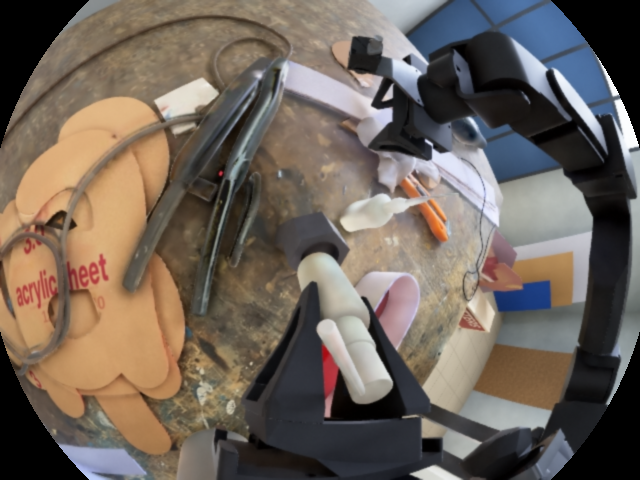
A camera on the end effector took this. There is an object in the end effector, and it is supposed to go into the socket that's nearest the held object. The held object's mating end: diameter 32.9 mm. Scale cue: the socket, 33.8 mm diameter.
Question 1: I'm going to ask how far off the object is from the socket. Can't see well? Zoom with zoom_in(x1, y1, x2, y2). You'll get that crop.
zoom_in(220, 190, 460, 430)
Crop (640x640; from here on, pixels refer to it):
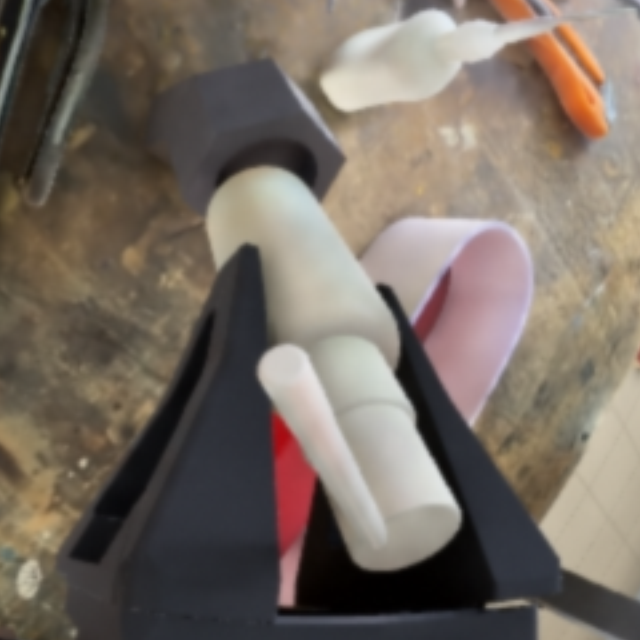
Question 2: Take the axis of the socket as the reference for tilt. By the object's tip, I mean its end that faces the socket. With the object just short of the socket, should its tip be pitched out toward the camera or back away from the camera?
Out toward the camera
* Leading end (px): (260, 215)
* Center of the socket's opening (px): (267, 181)
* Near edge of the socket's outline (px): (251, 143)
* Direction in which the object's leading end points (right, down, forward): [-0.19, -0.29, 0.94]
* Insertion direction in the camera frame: [-0.28, -0.57, 0.77]
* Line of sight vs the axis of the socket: 43°
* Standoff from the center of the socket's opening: 13.3 mm
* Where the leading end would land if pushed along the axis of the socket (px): (248, 187)
